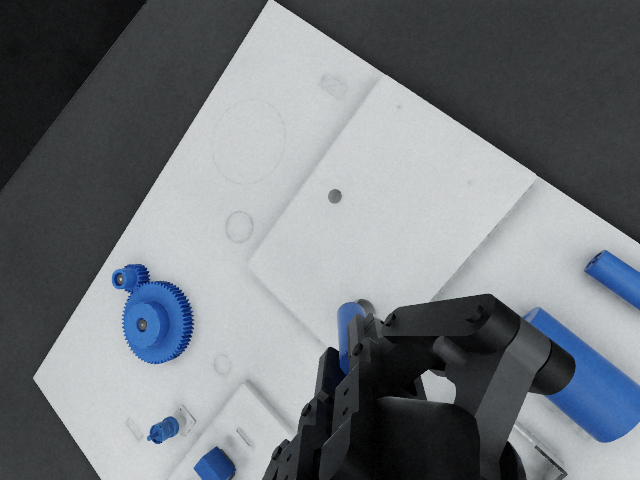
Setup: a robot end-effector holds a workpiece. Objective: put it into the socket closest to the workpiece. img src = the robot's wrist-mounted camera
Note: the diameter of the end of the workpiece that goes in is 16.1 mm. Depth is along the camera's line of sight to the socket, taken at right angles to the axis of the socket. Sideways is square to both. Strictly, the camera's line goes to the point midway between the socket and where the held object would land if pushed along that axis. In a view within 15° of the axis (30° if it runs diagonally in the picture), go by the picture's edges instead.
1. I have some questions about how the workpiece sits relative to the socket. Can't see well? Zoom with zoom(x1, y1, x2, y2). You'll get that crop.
zoom(290, 260, 390, 360)
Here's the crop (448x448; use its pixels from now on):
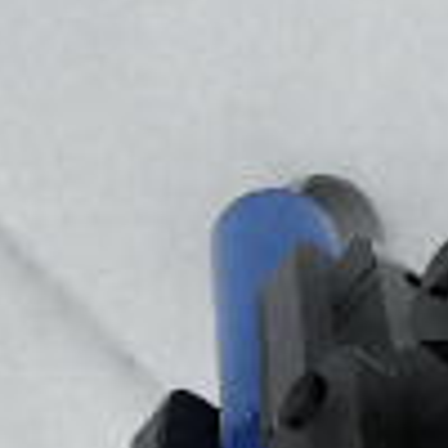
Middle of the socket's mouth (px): (321, 238)
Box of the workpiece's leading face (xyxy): [208, 186, 335, 303]
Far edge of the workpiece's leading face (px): (218, 277)
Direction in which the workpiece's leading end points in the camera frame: [0.00, -0.25, 0.97]
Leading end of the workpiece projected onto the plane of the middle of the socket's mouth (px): (308, 228)
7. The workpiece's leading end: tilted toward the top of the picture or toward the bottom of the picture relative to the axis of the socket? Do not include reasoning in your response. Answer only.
Up
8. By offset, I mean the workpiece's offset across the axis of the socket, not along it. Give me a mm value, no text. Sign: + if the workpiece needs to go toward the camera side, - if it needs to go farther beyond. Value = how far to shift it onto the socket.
1
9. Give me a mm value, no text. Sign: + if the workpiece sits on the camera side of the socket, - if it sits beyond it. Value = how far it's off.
-1
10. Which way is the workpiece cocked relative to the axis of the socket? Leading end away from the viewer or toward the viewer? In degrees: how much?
Unclear from this view: somewhere between 9° toward and 19° away. I'd look again from closer, or from another side.
